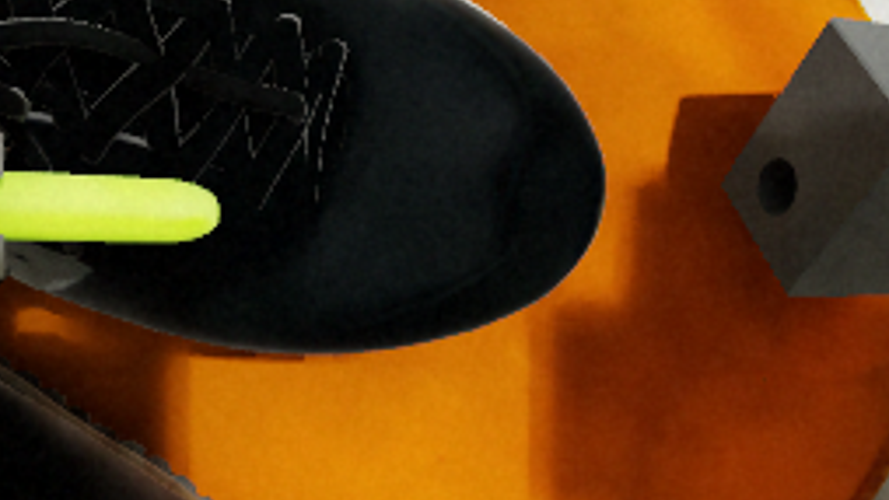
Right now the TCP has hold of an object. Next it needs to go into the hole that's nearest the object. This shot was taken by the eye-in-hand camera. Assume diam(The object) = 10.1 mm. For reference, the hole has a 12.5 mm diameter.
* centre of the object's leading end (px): [211, 212]
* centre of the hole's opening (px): [776, 187]
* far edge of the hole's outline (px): [757, 186]
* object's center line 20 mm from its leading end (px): [92, 207]
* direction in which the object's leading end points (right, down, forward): [0.77, -0.06, 0.64]
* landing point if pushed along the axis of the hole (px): [797, 224]
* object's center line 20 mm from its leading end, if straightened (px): [83, 210]
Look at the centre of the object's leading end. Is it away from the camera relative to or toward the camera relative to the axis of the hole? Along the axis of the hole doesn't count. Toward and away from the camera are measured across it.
toward
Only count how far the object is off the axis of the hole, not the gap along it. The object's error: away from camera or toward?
Toward the camera.
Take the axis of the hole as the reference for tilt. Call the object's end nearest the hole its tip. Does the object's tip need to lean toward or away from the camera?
It needs to lean toward the camera.
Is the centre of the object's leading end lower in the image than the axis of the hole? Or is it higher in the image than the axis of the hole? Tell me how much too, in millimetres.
8 mm lower
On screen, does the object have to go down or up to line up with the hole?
Up
